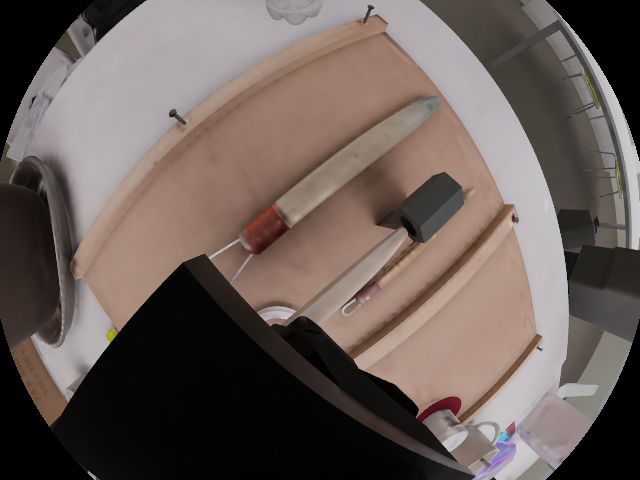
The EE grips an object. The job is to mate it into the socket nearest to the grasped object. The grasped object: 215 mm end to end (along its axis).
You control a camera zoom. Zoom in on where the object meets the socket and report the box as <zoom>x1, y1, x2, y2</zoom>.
<zoom>350, 210, 450, 310</zoom>
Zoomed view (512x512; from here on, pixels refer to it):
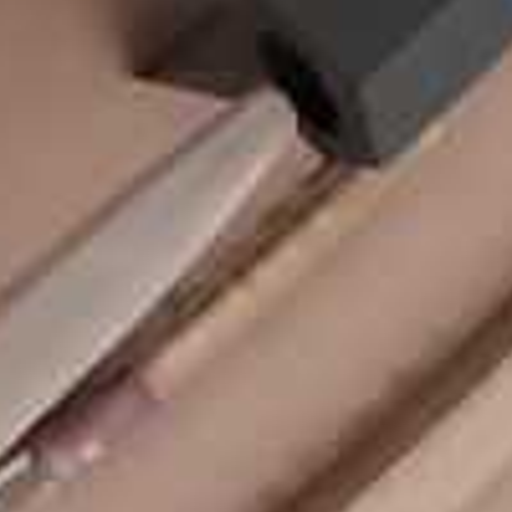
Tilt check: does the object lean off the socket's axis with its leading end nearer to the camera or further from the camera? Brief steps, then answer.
If it were straight, the object would be seen about 71° from end-on
It's seen about 63° from end-on
Its rear end leans 71 - 63 = 8° nearer to the camera, so its leading end points further from the camera
Final answer: further
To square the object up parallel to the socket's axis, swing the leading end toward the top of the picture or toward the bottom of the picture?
down
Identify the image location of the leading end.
(282, 103)
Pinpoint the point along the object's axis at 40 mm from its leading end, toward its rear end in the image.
(44, 330)
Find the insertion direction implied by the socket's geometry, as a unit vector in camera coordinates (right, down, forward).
[0.78, -0.63, 0.02]
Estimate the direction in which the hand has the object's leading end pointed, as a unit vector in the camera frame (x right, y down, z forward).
[0.75, -0.64, 0.16]
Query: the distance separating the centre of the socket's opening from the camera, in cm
14.2 cm
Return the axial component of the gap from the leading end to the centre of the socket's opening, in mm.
3.0 mm
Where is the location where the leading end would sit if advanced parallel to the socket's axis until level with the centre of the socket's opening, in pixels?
(299, 87)
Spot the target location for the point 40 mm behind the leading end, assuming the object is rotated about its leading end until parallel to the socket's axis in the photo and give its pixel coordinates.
(27, 320)
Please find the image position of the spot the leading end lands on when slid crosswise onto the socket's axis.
(280, 100)
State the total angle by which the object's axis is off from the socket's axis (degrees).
8°
